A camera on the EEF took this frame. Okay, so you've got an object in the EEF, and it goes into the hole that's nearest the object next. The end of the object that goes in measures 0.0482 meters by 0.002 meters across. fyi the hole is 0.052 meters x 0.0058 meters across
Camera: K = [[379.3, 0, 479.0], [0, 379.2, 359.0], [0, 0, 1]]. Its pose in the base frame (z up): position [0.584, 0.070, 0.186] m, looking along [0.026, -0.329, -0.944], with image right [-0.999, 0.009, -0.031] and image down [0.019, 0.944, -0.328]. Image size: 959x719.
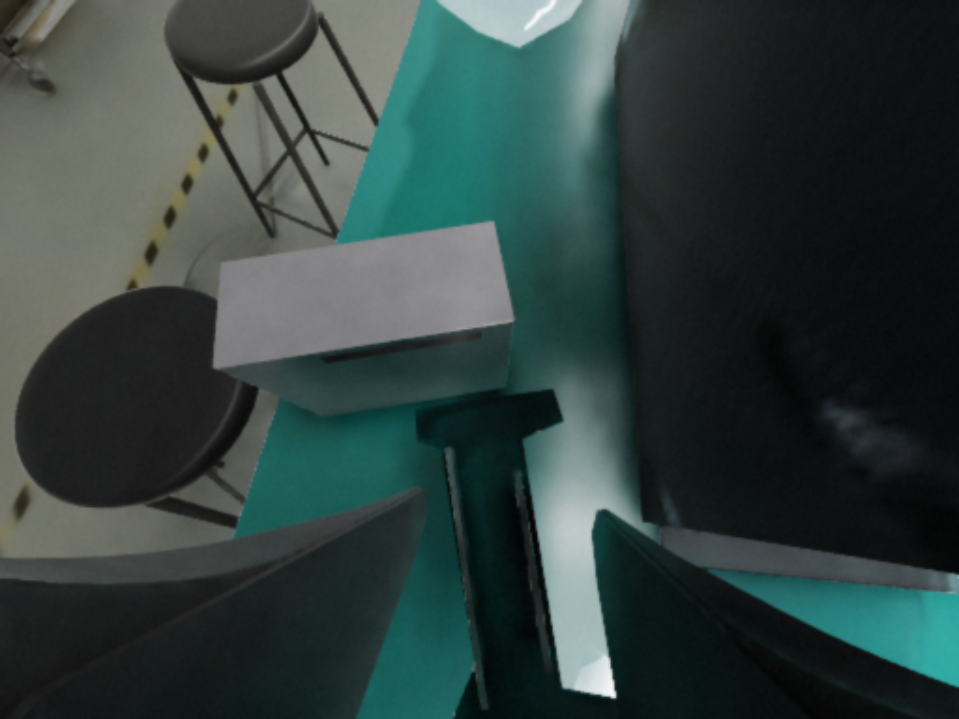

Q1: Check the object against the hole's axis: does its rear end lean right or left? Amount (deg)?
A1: left, 1°

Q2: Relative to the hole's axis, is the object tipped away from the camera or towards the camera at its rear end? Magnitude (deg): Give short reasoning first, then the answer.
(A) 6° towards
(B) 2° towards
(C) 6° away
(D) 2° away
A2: If it were straight, the object would be seen about 77° from end-on
It's seen about 71° from end-on
Its rear end leans 77 - 71 = 6° towards the camera, so its leading end points away from the camera
So: A

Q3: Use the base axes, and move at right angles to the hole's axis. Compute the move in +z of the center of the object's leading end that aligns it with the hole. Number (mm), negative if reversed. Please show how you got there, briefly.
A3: Move right ≈ -24.4 mm, along [-0.99, -0.15, -0.08]
Move away from the camera ≈ -10.3 mm, along [0.08, 0.01, -1.00]
z: -24.4 × -0.08 + -10.3 × -1.0 = 12.3 mm
So: +12.3

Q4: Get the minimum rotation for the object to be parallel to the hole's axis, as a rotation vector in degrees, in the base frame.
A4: [-6, -1, 0]

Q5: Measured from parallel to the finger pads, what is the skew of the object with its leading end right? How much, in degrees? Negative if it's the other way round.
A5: -15

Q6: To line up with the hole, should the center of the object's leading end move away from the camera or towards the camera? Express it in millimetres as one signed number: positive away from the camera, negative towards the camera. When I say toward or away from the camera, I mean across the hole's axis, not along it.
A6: -10.3

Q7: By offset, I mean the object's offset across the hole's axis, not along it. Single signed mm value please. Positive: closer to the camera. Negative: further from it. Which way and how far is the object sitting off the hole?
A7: -10.3

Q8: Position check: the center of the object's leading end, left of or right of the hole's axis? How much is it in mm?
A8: right, 24.4 mm

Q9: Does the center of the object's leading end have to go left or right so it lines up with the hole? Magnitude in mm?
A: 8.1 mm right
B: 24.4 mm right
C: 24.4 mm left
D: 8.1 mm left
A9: C

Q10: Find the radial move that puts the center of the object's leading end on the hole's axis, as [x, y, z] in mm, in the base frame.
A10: [23.3, 3.5, 12.2]
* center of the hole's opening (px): (402, 348)
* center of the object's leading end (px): (483, 397)
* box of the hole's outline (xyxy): [318, 331, 481, 363]
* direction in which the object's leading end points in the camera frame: [-0.15, -0.89, 0.43]
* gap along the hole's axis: 17.7 mm
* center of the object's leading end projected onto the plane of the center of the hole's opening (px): (475, 349)
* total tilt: 6°
